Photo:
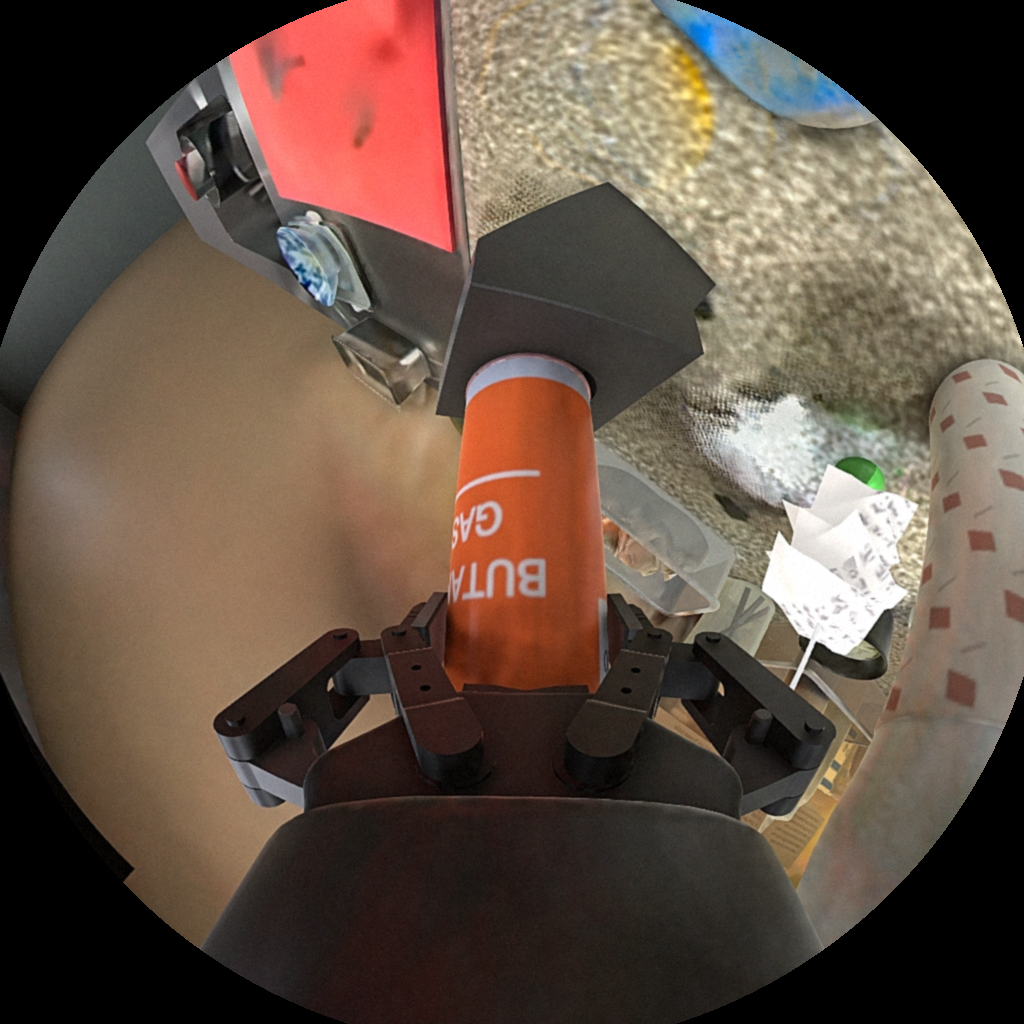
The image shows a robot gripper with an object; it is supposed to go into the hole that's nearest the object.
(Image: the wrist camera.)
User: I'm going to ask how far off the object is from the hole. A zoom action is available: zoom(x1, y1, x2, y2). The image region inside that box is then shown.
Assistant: zoom(280, 190, 870, 780)
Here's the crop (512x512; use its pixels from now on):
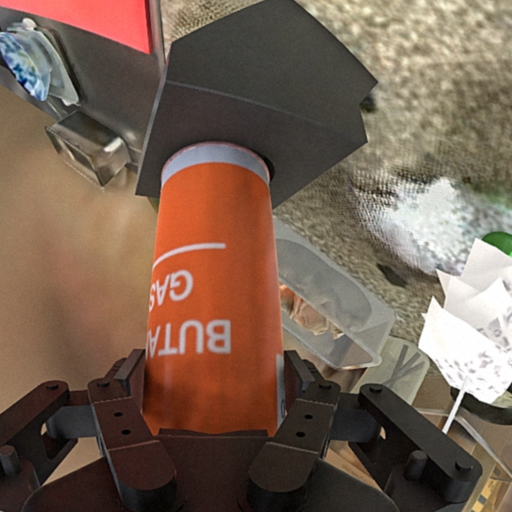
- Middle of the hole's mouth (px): (221, 173)
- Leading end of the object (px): (215, 179)
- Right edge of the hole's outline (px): (274, 175)
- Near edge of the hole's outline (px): (222, 143)
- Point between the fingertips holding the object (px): (214, 370)
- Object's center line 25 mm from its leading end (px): (215, 212)
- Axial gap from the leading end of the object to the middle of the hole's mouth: 7.6 mm
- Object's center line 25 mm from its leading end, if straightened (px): (214, 217)
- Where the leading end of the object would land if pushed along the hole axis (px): (215, 169)

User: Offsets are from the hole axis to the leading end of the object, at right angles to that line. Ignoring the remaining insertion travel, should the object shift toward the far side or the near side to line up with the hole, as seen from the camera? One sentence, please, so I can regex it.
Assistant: It should shift toward the far side.

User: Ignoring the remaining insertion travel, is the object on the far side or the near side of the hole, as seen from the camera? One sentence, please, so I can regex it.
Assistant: It is on the near side.

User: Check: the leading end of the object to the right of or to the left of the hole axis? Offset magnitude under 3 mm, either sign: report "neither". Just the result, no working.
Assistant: Left

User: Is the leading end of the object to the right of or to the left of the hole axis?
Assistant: Left

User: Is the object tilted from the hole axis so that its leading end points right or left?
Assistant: Left

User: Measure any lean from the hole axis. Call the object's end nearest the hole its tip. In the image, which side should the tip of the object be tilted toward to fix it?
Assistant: Right

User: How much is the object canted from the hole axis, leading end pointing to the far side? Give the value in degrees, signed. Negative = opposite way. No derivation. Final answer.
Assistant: 14

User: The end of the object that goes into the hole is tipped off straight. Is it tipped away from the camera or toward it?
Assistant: away
